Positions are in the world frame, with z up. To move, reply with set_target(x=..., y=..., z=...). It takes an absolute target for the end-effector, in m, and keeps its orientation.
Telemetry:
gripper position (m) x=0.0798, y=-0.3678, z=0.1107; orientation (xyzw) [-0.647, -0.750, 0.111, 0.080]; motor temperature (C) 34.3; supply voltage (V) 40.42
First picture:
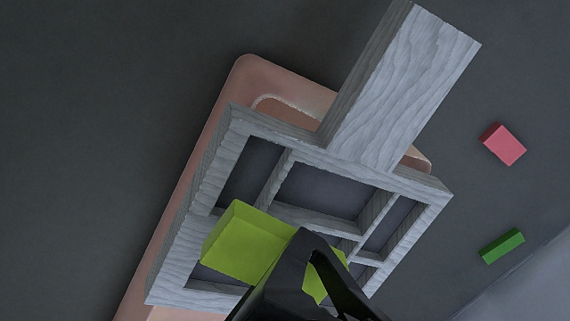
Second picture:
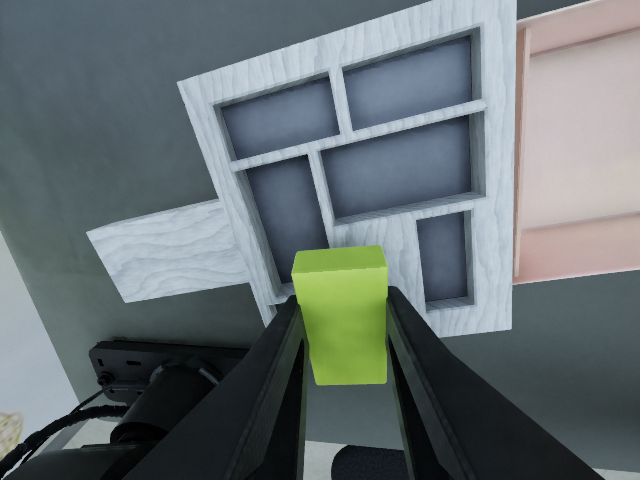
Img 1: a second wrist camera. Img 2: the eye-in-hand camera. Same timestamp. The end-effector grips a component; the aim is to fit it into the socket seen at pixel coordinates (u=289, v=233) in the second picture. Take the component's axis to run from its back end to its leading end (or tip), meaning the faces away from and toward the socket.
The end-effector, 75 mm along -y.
set_target(x=0.0798, y=-0.4428, z=0.1107)
